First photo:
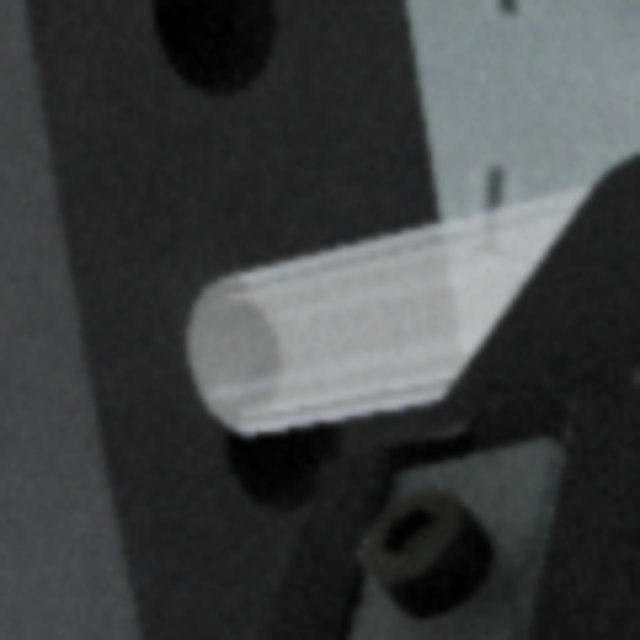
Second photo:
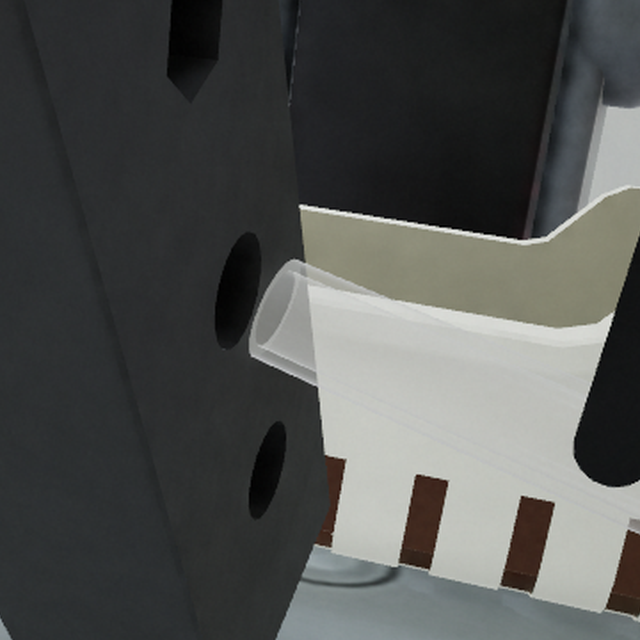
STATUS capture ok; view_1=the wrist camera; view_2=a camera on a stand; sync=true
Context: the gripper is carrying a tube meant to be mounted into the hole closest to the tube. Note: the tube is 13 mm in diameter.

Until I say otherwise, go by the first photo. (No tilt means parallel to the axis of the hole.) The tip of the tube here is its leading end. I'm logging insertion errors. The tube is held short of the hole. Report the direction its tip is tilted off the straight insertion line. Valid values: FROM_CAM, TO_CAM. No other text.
TO_CAM
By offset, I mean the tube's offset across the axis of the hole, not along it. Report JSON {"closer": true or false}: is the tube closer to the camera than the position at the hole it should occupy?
{"closer": true}
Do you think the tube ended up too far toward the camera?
Yes
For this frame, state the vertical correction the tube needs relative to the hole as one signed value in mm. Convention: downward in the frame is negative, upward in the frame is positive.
-6.3 mm
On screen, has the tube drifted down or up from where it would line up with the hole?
Up
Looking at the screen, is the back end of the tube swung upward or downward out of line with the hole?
upward
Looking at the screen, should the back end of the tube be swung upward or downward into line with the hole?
downward
